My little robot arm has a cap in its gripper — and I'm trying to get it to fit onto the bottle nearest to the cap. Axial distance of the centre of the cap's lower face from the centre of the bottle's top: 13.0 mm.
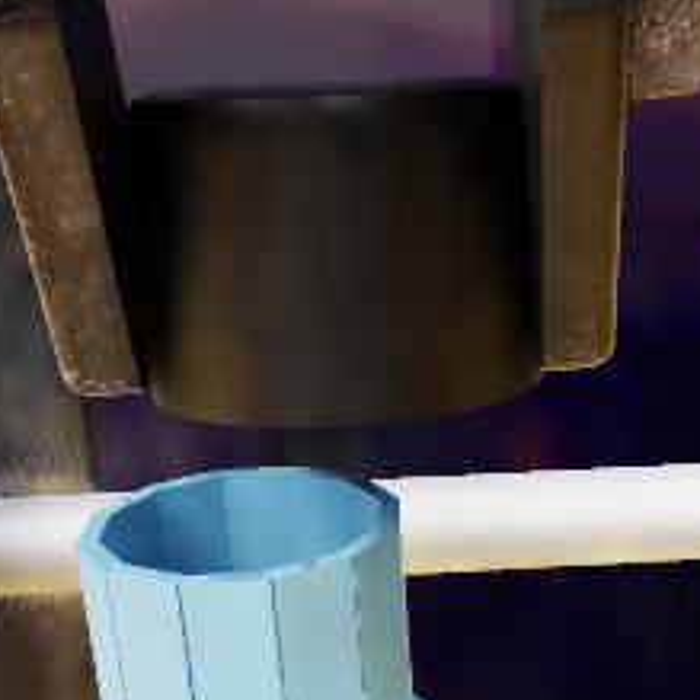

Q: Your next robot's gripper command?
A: Swing the cap's tail end 4° to the near side, pivoting on its lower end. Move the cap 11.9 mm left. Then guide it straight on.
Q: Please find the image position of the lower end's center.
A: (351, 382)
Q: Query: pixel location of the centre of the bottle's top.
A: (242, 518)
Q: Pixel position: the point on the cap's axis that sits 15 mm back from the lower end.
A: (338, 225)
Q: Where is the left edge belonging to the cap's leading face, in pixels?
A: (154, 397)
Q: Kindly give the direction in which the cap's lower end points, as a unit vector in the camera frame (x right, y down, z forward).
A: [0.04, 0.95, 0.32]
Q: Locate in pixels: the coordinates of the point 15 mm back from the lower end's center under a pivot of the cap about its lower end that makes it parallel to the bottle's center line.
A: (339, 227)
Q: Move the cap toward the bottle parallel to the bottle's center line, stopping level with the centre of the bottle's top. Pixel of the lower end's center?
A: (361, 507)
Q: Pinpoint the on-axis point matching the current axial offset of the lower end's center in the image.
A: (227, 392)
